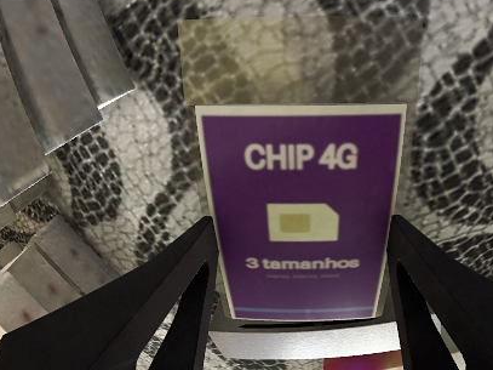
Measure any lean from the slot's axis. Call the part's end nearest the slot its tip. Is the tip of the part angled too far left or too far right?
Too far left
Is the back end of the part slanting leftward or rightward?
It slants rightward.
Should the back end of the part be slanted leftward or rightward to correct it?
It should be slanted leftward.
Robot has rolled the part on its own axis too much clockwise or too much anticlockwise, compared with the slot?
anticlockwise
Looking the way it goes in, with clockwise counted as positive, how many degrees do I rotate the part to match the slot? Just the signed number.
+5
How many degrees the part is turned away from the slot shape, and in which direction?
5° counterclockwise
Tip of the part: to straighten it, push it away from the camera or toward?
Toward
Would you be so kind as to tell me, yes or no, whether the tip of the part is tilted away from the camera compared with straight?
Yes
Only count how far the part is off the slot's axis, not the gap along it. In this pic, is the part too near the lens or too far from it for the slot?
Too near
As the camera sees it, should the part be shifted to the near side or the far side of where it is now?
the far side
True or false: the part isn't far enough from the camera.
True
